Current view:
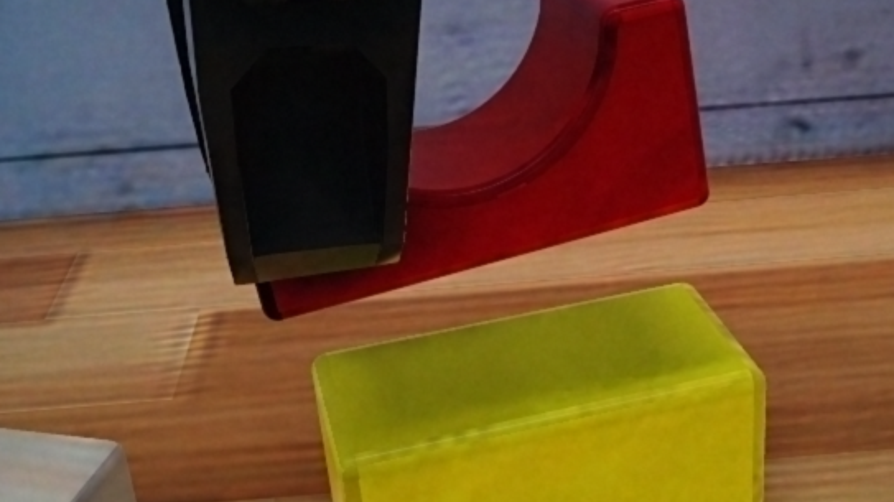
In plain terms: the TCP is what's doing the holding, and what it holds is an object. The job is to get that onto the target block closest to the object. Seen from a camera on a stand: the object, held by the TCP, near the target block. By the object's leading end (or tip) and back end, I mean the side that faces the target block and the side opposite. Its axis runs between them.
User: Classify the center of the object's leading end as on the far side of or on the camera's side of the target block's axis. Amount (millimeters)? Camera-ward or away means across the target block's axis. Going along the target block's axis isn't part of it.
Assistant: 4.1 mm to the far side
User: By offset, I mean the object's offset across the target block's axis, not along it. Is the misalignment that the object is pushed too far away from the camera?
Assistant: Yes
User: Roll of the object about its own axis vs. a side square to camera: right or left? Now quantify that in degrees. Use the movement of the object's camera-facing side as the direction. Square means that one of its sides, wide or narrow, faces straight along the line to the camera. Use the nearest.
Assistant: 9° right
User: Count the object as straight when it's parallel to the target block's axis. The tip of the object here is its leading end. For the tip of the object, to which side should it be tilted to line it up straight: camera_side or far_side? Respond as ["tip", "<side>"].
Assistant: ["tip", "far_side"]
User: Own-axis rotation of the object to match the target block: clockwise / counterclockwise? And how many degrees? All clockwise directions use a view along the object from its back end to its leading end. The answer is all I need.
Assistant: 0°
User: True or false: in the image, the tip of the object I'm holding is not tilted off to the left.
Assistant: True
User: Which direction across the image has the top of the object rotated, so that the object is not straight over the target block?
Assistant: Left
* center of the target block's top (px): (532, 361)
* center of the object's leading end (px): (472, 226)
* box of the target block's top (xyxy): [309, 275, 769, 466]
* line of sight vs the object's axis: 67°
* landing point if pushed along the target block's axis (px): (483, 349)
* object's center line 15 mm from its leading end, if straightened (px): (463, 126)
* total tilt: 8°
